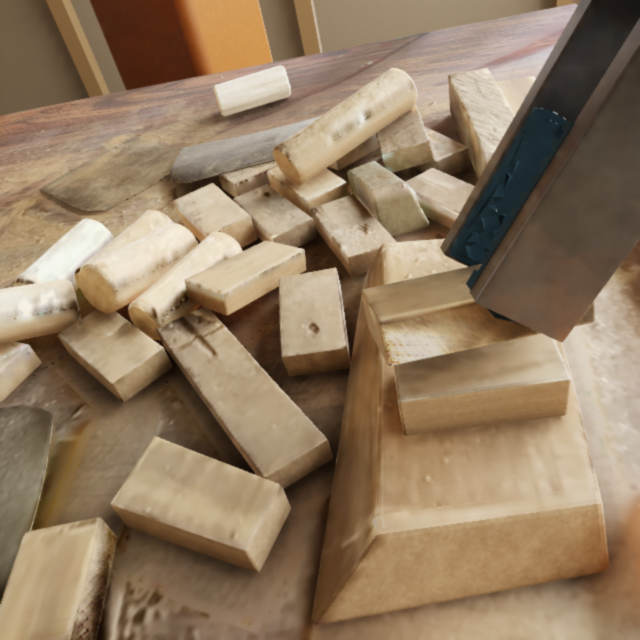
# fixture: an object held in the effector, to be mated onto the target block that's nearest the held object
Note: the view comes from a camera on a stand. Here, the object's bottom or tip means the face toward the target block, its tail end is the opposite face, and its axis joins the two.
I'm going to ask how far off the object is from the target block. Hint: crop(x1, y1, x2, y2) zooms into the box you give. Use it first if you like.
crop(290, 210, 590, 510)
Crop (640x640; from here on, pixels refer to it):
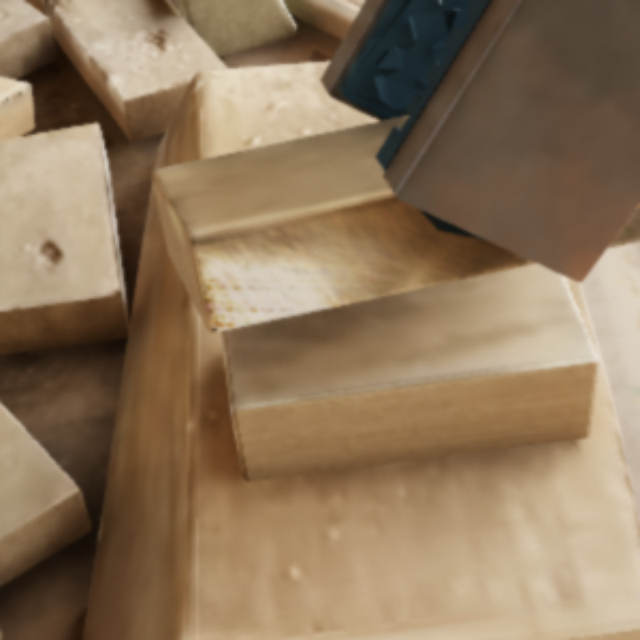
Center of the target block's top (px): x=393, y=314
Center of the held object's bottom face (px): x=393, y=249
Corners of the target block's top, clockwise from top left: x=208, y=273, x=543, y=222, x=607, y=360, x=229, y=413
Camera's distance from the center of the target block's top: 16.8 cm
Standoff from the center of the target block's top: 10.6 mm
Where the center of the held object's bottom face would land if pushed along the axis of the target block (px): x=395, y=311
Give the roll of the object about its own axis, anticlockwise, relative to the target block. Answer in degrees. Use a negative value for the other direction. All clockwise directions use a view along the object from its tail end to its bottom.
4
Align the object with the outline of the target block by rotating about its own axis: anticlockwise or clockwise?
Clockwise
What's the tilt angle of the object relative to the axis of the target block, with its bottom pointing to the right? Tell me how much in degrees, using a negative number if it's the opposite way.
5
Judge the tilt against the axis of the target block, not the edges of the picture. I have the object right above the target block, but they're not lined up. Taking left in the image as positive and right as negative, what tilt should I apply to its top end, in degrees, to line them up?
-5°
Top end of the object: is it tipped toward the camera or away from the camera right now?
away
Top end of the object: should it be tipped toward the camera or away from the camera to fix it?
toward
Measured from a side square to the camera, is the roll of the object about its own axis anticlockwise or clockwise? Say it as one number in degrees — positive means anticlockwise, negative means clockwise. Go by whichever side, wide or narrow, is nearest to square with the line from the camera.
11
